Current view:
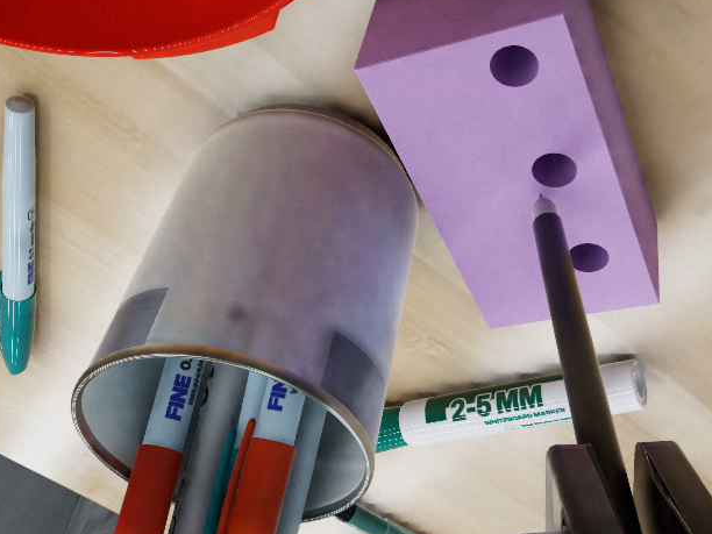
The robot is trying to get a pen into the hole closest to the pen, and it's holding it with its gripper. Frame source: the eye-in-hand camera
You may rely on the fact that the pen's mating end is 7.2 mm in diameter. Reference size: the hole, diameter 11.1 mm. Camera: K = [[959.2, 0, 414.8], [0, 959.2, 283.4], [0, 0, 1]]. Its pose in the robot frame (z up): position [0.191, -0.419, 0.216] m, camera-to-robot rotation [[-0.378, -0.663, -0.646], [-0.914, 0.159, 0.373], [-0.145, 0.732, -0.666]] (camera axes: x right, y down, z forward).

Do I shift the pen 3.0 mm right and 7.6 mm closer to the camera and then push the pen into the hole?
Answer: No. Tilt the pen's tail end 9 deg left and 13 deg farther from the camera, pivoting on its leading end. Then make that move, and guide it straight in.
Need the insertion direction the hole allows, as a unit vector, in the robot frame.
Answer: [0.00, 0.00, -1.00]
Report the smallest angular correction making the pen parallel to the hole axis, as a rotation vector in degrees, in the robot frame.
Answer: [-13, -9, 0]
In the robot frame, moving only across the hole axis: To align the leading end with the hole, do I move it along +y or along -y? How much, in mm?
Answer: -y, 5.4 mm
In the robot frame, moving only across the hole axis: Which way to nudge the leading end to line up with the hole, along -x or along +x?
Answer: +x
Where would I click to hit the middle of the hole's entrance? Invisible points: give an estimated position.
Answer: (554, 170)
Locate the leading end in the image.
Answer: (540, 194)
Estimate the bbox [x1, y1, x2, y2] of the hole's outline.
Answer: [531, 153, 577, 187]
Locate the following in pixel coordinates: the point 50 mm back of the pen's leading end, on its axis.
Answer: (567, 311)
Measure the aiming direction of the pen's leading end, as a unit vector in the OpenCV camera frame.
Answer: [-0.01, -0.57, 0.82]
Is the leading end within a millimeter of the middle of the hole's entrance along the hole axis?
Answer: Yes
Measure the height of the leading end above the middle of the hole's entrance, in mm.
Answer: 0.7 mm
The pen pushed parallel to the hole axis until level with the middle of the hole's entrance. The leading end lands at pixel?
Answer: (540, 192)
